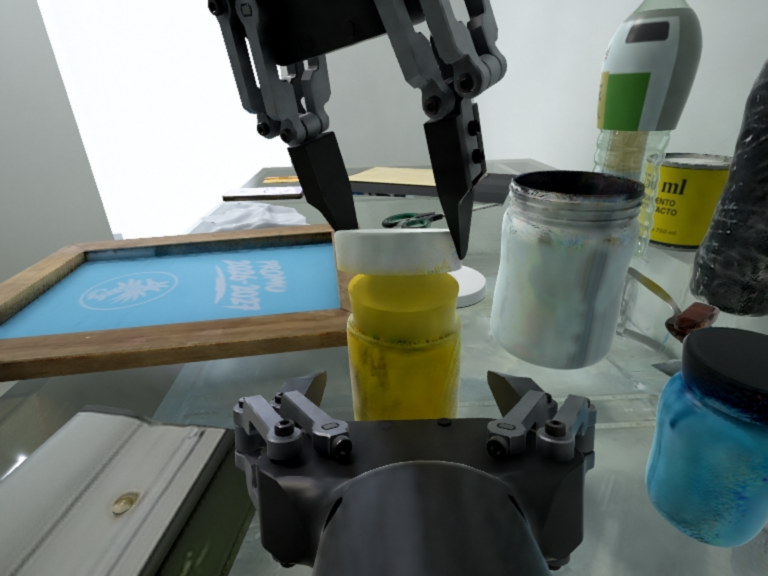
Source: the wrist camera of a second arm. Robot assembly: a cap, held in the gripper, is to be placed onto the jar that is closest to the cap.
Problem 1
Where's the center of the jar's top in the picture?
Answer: [403, 285]
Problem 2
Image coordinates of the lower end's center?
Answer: [399, 267]
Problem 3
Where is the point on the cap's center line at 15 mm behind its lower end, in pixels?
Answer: [399, 234]
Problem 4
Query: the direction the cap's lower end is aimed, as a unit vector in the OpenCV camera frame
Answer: [0.01, 0.99, 0.17]
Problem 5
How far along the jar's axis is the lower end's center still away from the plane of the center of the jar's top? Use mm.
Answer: 11.2 mm
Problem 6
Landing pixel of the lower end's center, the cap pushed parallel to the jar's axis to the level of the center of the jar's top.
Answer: [399, 288]
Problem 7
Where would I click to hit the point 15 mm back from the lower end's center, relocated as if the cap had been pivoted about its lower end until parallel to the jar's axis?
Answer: [399, 236]
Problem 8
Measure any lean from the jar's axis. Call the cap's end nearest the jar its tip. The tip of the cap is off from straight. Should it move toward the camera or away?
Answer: away
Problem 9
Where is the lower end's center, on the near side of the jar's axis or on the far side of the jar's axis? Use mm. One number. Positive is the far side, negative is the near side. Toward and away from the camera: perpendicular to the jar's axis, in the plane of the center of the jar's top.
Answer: -4.0
